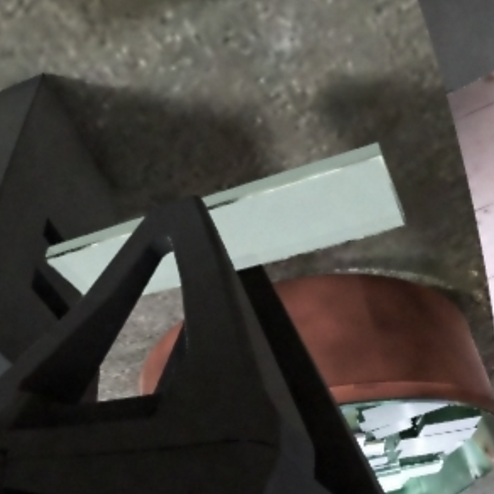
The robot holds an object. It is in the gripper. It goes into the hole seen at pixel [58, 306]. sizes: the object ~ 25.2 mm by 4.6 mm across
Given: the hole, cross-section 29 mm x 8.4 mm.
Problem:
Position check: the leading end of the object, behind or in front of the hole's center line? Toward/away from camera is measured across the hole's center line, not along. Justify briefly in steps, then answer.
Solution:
Leading end at [72, 278], hole at [58, 306]
Gap along the axis ≈ 5.7 mm
Pushed straight in, it lands at [55, 282]
Its miss has a component of 3.9 px away from the viewer
Scale that way ≈ 1.5 px/mm
Offset = 3.9 / 1.5 = 2.6 mm
So: Behind
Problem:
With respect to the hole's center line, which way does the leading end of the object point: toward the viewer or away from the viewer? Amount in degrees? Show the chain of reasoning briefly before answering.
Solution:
If it were straight, the object would be seen about 65° from end-on
It's seen about 53° from end-on
Its back end leans 65 - 53 = 12° toward the viewer, so its leading end points away from the viewer
So: Away, 12°
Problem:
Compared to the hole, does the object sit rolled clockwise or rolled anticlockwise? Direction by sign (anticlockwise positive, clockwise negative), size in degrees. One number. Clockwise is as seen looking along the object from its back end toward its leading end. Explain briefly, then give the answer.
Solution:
Across its leading end, its midline runs from [70, 284] to [73, 271]
Matched to the hole, that would run from [70, 284] to [73, 272]
So it's rolled about 2° anticlockwise
So: 2
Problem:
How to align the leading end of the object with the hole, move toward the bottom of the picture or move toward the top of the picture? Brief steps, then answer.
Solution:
Leading end at [72, 278], hole at [58, 306]
Gap along the axis ≈ 5.7 mm
Pushed straight in, it lands at [55, 282]
Its miss has a component of 23.9 px toward the top of the picture
Scale that way ≈ 3.3 px/mm
Offset = 23.9 / 3.3 = 7.2 mm
So: Down
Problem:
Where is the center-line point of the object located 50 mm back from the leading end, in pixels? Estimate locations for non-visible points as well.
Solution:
[220, 236]
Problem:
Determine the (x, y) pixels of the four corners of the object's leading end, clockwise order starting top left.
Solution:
[47, 247], [97, 294], [94, 306], [43, 259]
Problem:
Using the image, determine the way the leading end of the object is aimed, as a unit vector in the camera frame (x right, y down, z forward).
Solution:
[-0.87, 0.27, 0.41]
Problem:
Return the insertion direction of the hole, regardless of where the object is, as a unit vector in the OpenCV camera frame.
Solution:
[-0.94, 0.27, 0.22]
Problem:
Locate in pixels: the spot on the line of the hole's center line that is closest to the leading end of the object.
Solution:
[74, 302]
